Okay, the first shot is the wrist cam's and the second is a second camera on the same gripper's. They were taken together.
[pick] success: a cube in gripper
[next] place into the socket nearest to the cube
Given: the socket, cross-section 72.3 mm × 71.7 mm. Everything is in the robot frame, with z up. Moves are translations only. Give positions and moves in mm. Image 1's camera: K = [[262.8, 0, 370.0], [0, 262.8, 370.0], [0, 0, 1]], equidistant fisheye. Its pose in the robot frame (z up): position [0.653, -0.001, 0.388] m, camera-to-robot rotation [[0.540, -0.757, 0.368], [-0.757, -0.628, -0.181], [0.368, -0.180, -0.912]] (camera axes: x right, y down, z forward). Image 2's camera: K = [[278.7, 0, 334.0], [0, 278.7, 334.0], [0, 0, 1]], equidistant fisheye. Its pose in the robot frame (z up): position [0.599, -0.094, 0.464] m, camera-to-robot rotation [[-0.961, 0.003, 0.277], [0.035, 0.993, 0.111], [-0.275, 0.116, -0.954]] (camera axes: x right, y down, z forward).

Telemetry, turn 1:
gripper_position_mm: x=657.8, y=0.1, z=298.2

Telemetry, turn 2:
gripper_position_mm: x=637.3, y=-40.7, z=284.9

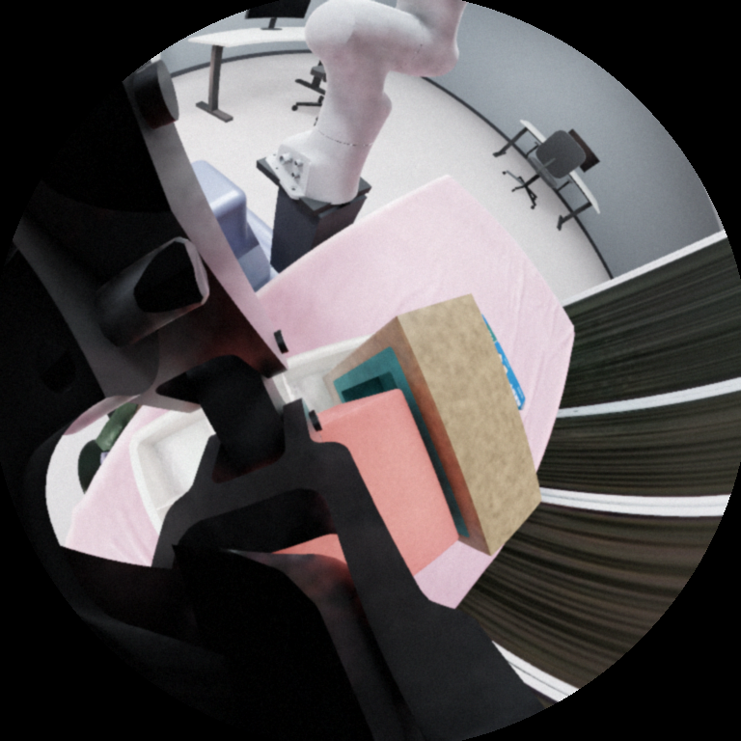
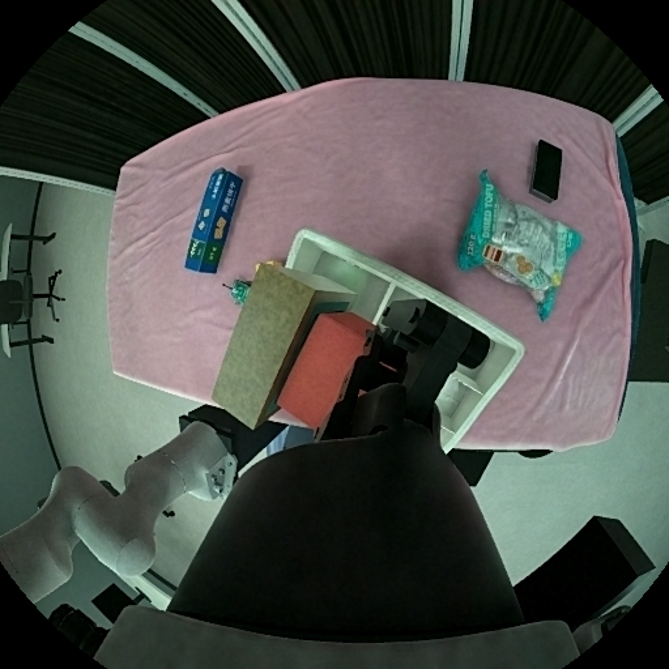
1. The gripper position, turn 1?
x=657.8, y=0.1, z=298.2

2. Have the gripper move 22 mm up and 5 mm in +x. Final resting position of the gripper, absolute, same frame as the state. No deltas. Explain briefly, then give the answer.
Now at x=637.3, y=-40.7, z=284.9
Move by x=5.0, y=0.0, z=22.0
x: 637.3 + 5.0 = 642.3
y: -40.7 + 0.0 = -40.7
z: 284.9 + 22.0 = 306.9
Answer: x=642.3, y=-40.7, z=306.9
